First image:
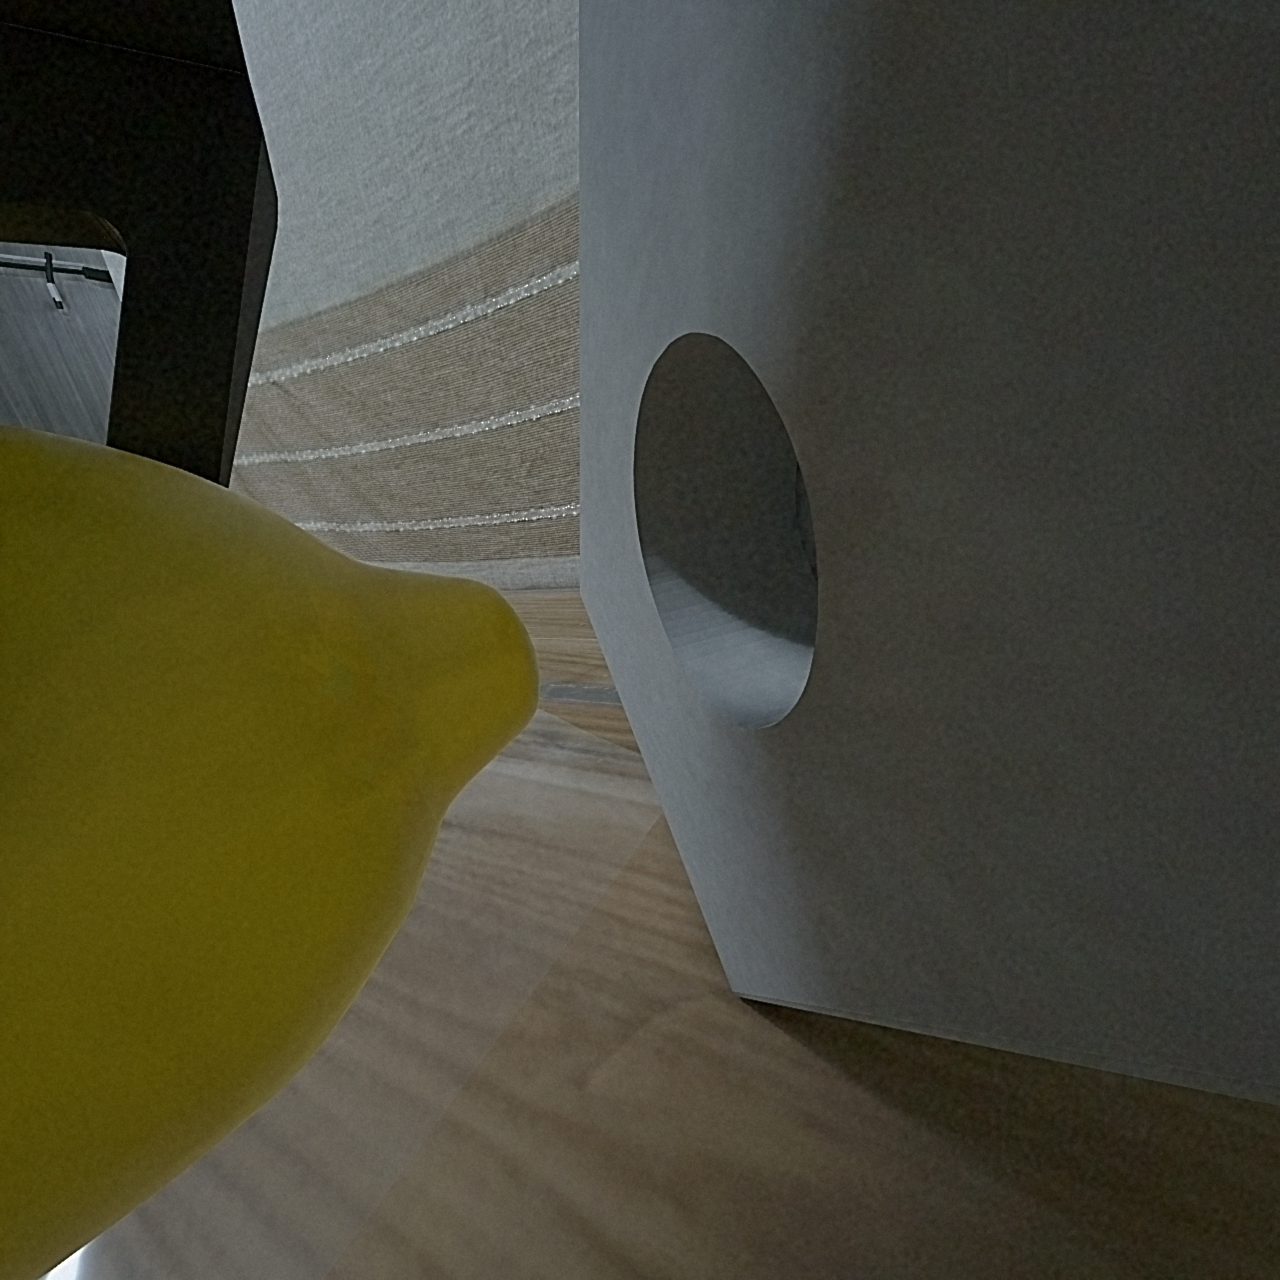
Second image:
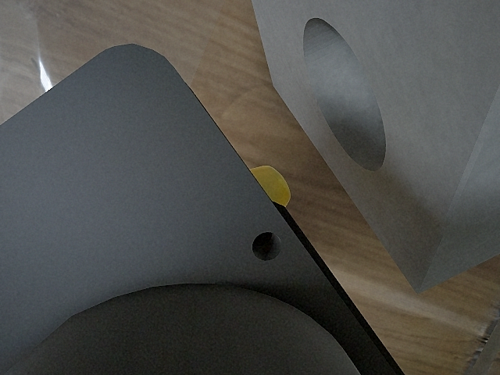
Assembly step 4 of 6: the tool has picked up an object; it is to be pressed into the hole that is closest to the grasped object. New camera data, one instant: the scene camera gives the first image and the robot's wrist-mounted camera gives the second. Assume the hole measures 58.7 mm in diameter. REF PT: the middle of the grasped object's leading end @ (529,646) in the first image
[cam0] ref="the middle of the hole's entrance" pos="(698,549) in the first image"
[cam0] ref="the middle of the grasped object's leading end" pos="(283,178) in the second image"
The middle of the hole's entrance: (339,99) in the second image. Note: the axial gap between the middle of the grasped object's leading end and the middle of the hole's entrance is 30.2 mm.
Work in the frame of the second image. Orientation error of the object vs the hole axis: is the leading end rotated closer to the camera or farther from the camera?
Closer
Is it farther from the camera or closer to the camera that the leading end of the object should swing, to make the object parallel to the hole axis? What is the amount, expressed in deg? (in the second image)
Farther, 4 degrees
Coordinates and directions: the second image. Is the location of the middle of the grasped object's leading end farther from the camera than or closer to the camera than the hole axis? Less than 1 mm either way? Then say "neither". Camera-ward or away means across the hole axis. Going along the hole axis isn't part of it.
Farther
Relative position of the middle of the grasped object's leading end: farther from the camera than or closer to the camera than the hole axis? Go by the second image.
Farther
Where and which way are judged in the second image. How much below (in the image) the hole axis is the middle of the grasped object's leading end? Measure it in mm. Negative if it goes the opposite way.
17.5
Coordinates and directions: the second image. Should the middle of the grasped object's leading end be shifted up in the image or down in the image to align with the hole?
Up
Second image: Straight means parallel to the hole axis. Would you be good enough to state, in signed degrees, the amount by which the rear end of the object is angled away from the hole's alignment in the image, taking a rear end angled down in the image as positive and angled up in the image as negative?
+10°
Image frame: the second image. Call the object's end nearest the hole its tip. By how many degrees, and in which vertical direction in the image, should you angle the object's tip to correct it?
10° down
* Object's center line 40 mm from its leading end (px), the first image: (47,810)
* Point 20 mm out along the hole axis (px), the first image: (577,575)
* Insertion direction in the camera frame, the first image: [0.93, -0.25, 0.27]
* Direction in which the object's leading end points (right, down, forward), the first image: [0.85, -0.32, 0.42]
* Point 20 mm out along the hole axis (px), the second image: (290,122)
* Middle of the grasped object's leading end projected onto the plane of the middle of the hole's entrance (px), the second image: (354,144)
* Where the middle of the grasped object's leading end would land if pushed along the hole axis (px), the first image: (764,586)
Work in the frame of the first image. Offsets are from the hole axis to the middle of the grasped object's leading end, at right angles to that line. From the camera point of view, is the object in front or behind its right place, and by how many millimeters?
In front, 17.2 mm
